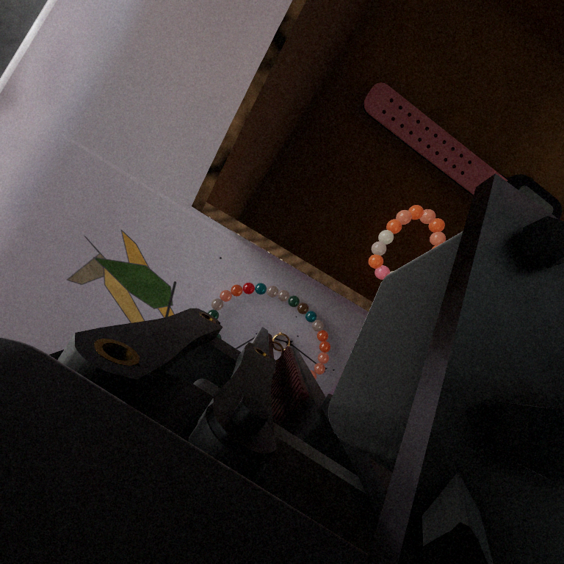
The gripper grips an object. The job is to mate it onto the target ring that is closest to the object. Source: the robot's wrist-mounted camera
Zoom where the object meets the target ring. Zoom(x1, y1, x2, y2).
zoom(200, 280, 300, 380)
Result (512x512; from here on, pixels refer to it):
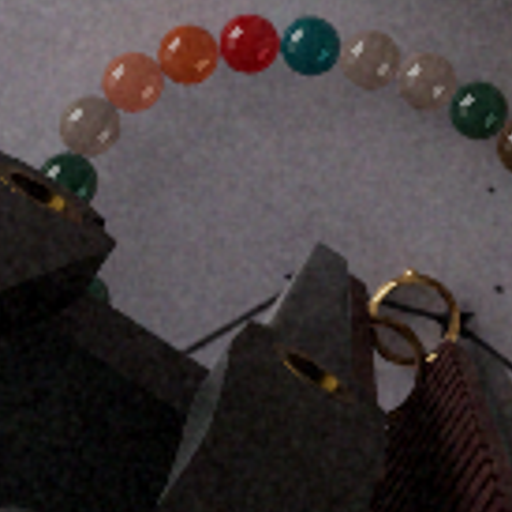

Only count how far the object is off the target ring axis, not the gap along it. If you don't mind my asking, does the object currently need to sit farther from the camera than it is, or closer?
farther

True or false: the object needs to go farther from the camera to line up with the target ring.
True

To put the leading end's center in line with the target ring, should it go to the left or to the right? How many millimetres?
Right, 6 mm

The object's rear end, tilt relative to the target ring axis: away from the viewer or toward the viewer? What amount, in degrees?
Can't tell exactly from this view: somewhere between 22° toward and 7° away. A closer look or another angle would help.
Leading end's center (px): (375, 368)
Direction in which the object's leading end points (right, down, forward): [-0.08, 0.04, 1.00]
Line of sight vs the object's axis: 13°
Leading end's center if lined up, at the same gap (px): (430, 387)

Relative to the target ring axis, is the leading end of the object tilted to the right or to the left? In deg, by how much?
Can't tell exactly from this view: somewhere between 18° left and 12° right. I'd look again from closer, or from another side.
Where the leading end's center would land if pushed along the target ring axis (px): (365, 303)
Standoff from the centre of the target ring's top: 25 mm
